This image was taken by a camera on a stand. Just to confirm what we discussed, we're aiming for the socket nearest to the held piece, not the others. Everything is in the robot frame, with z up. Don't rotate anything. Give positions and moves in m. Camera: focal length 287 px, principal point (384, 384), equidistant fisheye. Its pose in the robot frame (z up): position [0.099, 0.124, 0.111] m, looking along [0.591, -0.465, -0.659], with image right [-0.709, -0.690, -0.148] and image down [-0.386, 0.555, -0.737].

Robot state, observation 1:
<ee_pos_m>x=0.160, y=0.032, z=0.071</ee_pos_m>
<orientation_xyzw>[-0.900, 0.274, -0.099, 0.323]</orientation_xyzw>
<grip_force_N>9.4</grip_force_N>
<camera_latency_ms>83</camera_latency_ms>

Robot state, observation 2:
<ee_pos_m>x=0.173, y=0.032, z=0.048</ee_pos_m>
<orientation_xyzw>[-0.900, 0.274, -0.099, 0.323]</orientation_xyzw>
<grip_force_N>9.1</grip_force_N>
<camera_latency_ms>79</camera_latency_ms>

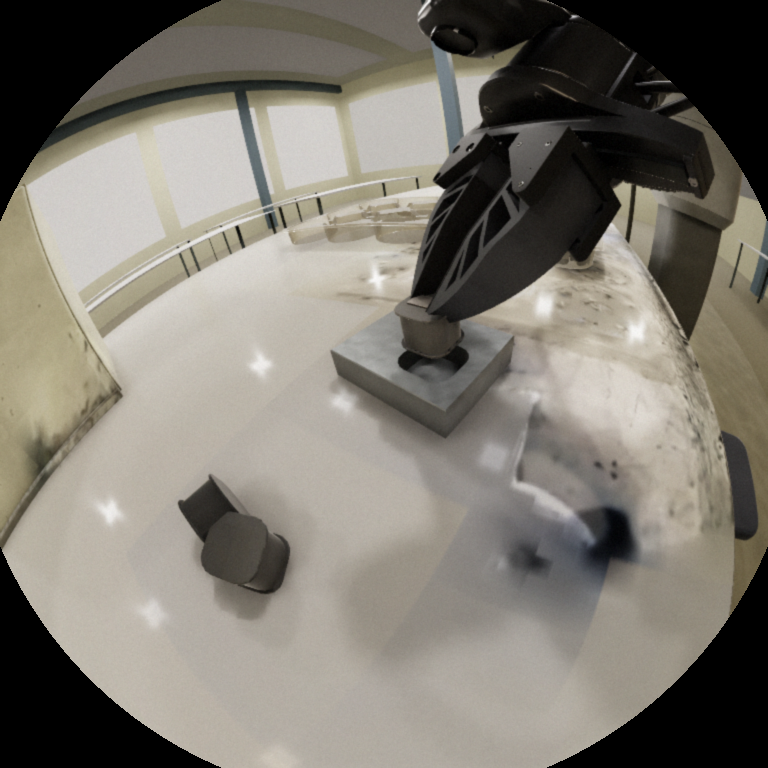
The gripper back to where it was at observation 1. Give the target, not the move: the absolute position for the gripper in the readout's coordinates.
x=0.160, y=0.032, z=0.071

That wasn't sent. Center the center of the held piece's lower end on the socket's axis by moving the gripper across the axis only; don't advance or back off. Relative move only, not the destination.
x=-0.001, y=0.001, z=0.000
